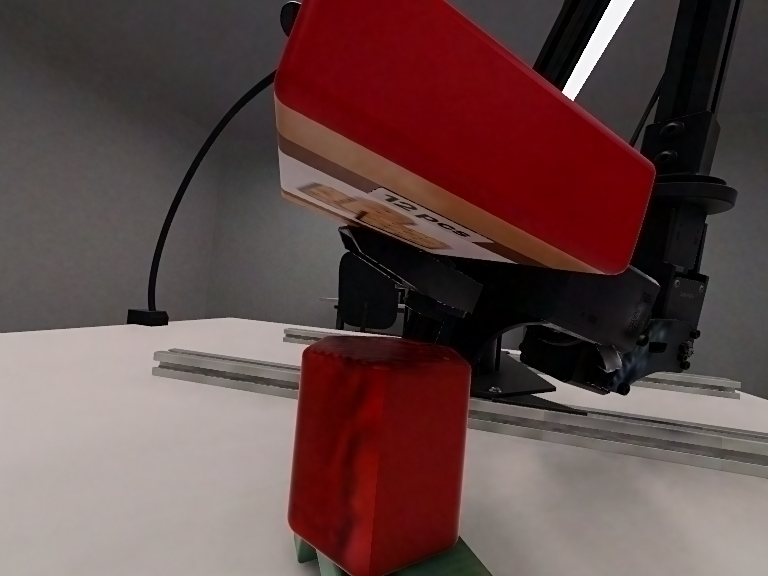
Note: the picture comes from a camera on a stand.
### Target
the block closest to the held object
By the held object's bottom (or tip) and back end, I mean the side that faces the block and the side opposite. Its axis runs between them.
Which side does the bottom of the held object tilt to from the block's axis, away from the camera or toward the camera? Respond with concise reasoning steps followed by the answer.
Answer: Bottom at [385, 223]
10 mm back along its center line: [400, 181]
If it were straight, that would be at [389, 180]
The difference has a component of 1.2 px toward the camera
At about 1.71 px/mm, that's 1.2 / 1.71 = 0.7 mm
Its back end leans asin(0.7 / 10) = 4° that way, so its bottom points away from the camera
Answer: away
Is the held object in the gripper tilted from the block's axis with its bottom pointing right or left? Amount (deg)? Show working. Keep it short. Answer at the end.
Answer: Bottom at [385, 223]
10 mm back along its center line: [400, 181]
If it were straight, that would be at [389, 180]
The difference has a component of 11.9 px right
At about 4.33 px/mm, that's 11.9 / 4.33 = 2.7 mm
Its back end leans asin(2.7 / 10) = 16° that way, so its bottom points left
Answer: left, 16 degrees
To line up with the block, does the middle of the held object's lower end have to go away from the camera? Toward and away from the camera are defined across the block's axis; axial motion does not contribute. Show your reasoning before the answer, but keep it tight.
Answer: Bottom at [385, 223], block at [386, 346]
Gap along the axis ≈ 30.0 mm
Pushed straight on, it lands at [374, 353]
Its miss has a component of 7.6 px toward the camera
Scale that way ≈ 0.75 px/mm
Offset = 7.6 / 0.75 = 10.1 mm
Answer: yes
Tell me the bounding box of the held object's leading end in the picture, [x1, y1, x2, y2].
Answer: [263, 80, 628, 282]
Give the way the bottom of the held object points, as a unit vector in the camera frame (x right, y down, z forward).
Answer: [-0.35, 0.93, 0.05]
